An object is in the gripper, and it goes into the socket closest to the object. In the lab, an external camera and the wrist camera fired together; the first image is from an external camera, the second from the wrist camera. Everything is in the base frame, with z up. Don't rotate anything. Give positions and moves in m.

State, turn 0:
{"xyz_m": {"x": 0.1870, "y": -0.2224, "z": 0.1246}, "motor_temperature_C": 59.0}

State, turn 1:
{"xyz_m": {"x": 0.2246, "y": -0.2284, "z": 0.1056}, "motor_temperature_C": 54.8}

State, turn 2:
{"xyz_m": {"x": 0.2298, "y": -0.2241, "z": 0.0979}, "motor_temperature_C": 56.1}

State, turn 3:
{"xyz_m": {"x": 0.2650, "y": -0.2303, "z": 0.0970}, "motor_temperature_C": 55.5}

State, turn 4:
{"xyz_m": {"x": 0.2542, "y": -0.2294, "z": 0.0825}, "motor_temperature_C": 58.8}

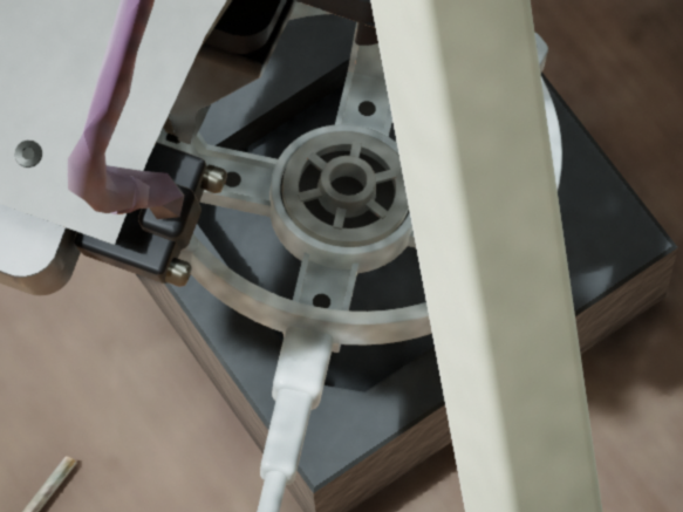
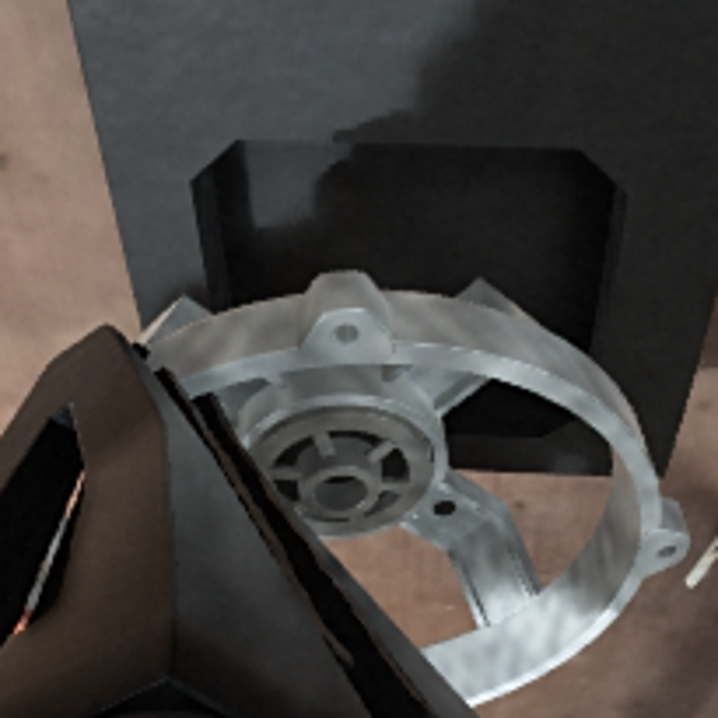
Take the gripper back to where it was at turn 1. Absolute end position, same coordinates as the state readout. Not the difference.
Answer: {"x": 0.2246, "y": -0.2284, "z": 0.1056}
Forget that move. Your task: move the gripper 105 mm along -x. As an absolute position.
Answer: {"x": 0.1492, "y": -0.2294, "z": 0.0825}
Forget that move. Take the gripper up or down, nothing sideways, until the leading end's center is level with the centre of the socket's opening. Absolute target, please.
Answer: {"x": 0.2542, "y": -0.2294, "z": 0.0579}
